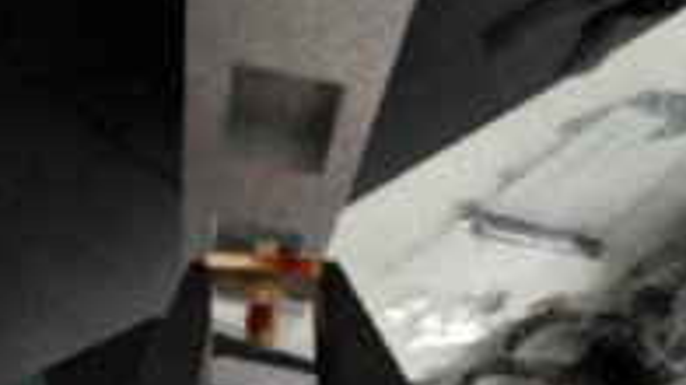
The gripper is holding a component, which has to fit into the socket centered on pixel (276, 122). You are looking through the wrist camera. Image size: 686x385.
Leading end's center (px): (266, 244)
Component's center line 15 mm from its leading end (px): (260, 322)
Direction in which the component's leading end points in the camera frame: [0.08, -0.95, 0.30]
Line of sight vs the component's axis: 74°
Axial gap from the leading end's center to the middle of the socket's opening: 14.7 mm
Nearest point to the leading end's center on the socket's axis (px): (260, 187)
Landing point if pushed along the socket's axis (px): (280, 182)
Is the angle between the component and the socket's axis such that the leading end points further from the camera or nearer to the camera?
Nearer
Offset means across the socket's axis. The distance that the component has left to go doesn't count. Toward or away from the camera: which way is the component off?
Away from the camera
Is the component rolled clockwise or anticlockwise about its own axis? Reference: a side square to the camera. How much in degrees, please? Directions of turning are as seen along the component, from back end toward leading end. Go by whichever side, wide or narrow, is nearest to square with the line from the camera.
Anticlockwise, 3°
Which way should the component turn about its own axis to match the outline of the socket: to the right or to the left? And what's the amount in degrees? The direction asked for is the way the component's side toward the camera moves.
Right, 6°
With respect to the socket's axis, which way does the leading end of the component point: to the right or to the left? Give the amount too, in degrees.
Left, 8°
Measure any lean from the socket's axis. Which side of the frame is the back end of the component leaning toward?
Right
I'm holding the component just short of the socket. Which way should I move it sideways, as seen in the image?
Left.
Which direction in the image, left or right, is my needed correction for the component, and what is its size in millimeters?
Left, 3.2 mm
